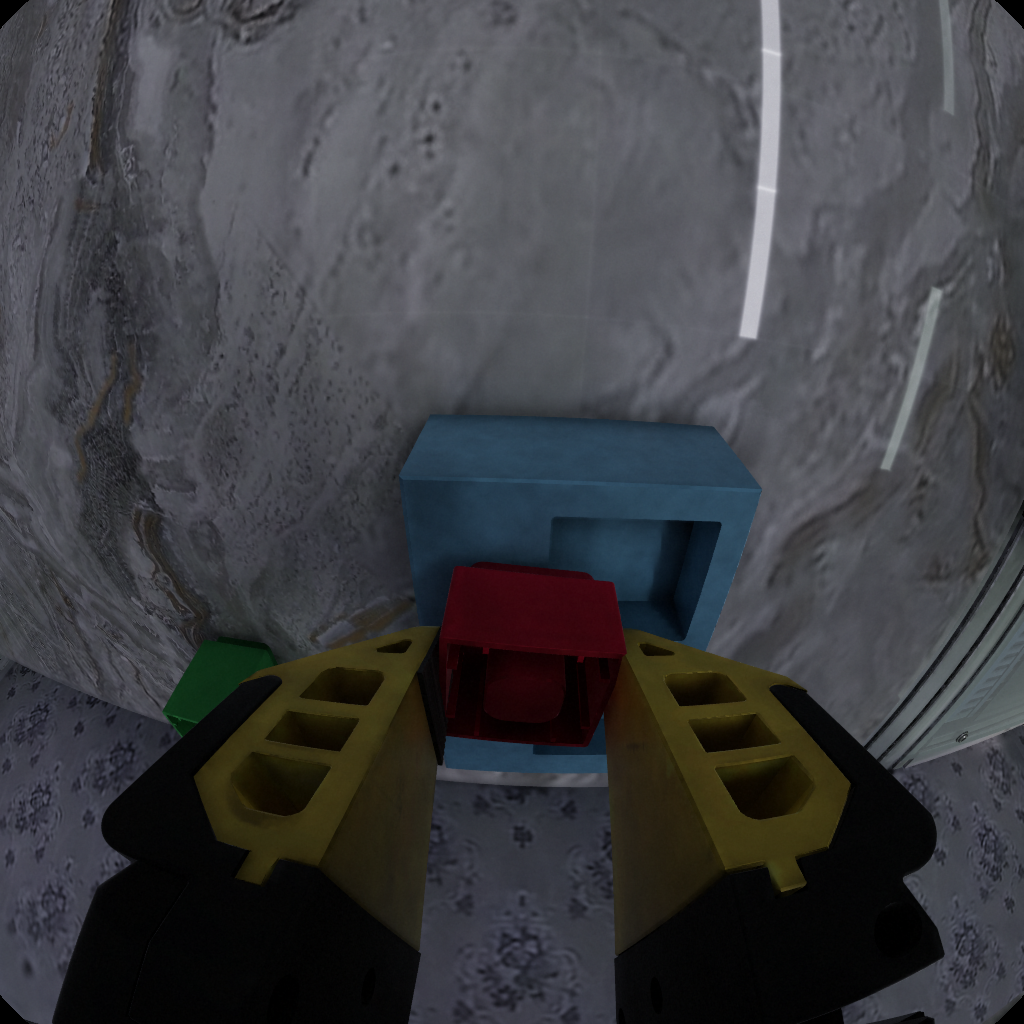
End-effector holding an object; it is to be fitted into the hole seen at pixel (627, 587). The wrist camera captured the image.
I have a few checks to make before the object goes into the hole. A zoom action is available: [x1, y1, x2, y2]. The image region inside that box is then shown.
[230, 310, 850, 930]
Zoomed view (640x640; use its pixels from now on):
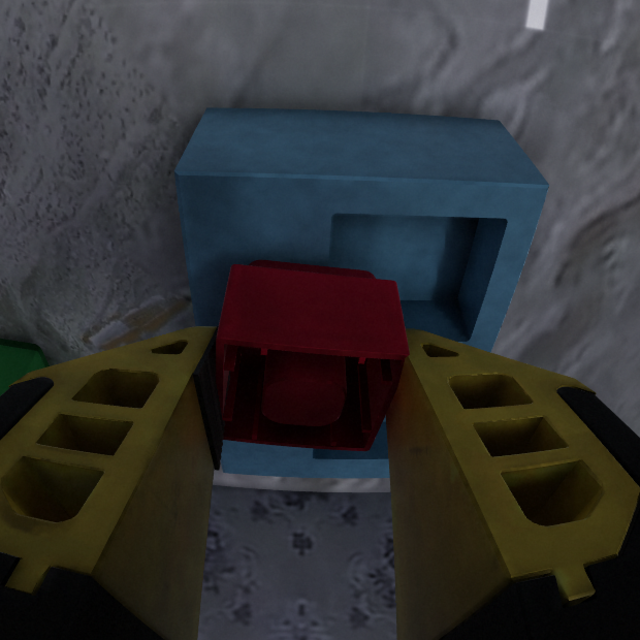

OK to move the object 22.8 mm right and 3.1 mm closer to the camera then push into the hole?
Not yet. Turn the object 6 degrees counterclockwise, as seen from its tail end. Then make that move, and guide it straight in.

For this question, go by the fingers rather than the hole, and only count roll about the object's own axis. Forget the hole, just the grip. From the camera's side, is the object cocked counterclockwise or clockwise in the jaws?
clockwise

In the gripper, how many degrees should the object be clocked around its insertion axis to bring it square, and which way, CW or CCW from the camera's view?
6° CCW
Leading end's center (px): [305, 311]
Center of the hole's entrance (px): [410, 285]
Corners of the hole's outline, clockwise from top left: [332, 213], [508, 218], [469, 341], [322, 341]
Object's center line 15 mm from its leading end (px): [304, 365]
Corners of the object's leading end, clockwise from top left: [247, 256], [379, 270], [354, 356], [241, 345]
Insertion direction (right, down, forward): [0.04, -0.54, 0.84]
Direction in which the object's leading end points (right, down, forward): [0.04, -0.54, 0.84]
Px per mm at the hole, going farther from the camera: 3.5
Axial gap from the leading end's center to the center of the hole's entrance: 1.5 mm
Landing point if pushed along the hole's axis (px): [305, 306]
